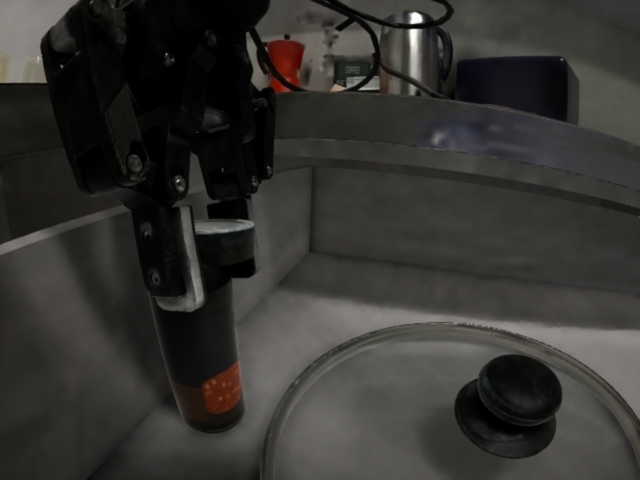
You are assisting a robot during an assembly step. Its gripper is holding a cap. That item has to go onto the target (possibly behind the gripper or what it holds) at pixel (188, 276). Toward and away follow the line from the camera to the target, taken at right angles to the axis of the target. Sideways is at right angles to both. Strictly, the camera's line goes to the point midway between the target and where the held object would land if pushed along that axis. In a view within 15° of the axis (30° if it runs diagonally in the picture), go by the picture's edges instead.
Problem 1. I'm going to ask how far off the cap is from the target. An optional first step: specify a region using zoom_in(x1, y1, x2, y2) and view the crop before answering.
zoom_in(100, 100, 360, 360)
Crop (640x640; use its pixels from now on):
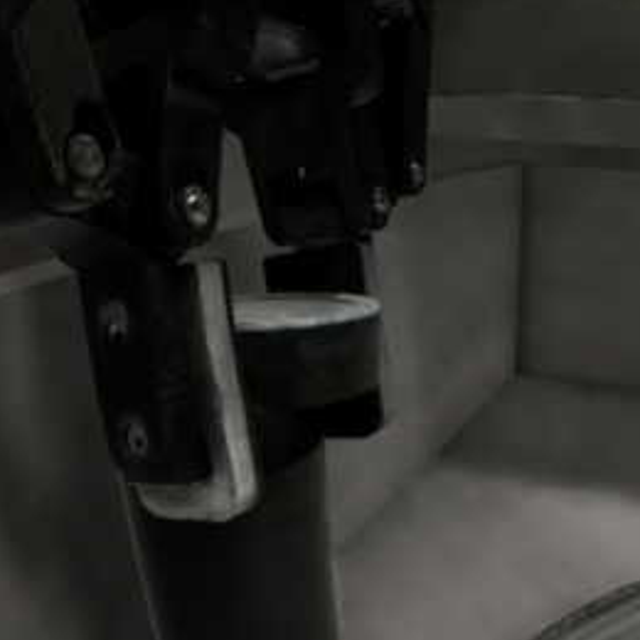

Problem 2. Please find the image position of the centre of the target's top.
[218, 433]

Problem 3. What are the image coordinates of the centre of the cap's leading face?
[266, 381]

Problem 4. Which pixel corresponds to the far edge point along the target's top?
[217, 394]

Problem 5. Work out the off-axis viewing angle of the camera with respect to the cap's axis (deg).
78

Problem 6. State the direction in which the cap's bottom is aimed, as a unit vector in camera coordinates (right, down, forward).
[-0.01, 0.98, 0.18]

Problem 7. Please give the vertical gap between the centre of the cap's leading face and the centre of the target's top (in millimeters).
13

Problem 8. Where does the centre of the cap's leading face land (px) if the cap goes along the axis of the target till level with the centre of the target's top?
[272, 449]

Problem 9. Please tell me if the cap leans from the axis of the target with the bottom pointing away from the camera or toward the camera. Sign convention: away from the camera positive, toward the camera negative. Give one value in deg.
-8

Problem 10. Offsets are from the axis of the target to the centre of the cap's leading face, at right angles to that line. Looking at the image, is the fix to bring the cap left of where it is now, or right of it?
The fix is to bring it left.

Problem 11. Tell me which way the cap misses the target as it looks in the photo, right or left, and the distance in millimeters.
Right, 10 millimeters

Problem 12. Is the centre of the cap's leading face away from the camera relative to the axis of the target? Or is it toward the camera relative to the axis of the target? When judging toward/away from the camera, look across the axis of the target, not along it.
Toward

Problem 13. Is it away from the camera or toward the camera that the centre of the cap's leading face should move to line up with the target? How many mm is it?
9 mm away

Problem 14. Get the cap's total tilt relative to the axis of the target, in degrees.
8
